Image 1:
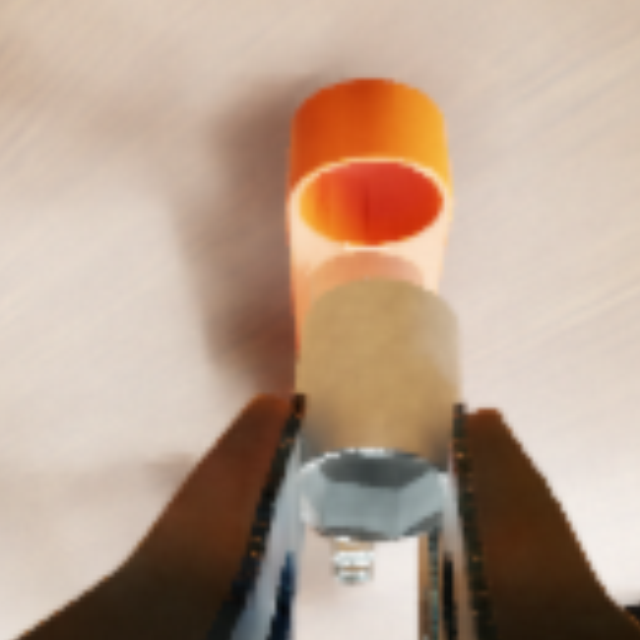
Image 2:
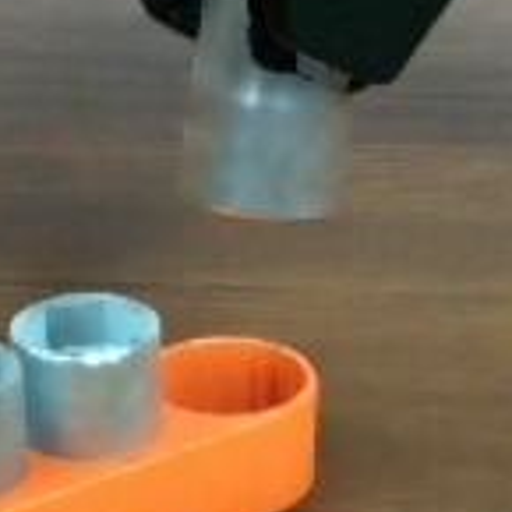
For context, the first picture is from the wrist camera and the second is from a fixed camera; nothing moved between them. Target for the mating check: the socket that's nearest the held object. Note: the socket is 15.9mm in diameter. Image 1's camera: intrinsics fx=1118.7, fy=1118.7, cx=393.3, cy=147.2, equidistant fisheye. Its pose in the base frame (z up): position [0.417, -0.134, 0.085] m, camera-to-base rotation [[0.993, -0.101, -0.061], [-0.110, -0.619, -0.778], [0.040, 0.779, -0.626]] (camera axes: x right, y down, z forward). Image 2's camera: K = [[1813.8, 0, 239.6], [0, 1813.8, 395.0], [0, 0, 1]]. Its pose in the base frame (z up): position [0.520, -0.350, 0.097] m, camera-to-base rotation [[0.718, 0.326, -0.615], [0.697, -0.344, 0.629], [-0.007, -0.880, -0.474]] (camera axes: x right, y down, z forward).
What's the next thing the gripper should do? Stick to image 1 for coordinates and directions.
Swing the held object's tail end 3° to the right and 14° further from the camera, pivoting on its leading end. Shift the held object 0.6 mm to the left and 3.4 mm further from the camera. Then slide it straight in.
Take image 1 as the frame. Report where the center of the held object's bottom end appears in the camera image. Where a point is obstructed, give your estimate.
(381, 330)
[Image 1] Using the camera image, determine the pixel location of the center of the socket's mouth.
(370, 205)
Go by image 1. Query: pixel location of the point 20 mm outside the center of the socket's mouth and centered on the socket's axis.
(376, 364)
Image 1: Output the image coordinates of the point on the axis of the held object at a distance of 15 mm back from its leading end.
(376, 449)
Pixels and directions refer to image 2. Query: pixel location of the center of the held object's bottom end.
(257, 204)
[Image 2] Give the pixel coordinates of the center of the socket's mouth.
(227, 376)
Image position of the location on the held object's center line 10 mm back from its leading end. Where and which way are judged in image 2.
(271, 102)
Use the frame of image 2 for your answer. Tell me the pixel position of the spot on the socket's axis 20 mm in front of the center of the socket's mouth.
(225, 190)
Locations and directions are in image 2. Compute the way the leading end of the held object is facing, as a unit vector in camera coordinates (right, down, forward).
[-0.14, 0.95, 0.29]
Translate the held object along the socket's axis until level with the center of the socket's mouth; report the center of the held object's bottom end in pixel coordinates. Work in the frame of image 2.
(257, 368)
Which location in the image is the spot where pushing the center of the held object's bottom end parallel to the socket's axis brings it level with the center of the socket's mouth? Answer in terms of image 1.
(375, 187)
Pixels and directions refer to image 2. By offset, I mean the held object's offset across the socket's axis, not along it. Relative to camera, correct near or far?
Near
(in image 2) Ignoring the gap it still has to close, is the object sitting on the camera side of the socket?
No
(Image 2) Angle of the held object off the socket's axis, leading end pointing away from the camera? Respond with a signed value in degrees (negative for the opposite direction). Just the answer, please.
-11
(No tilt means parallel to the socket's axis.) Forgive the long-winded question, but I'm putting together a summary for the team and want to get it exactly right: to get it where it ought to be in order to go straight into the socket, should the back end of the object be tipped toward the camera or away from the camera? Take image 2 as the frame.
Toward
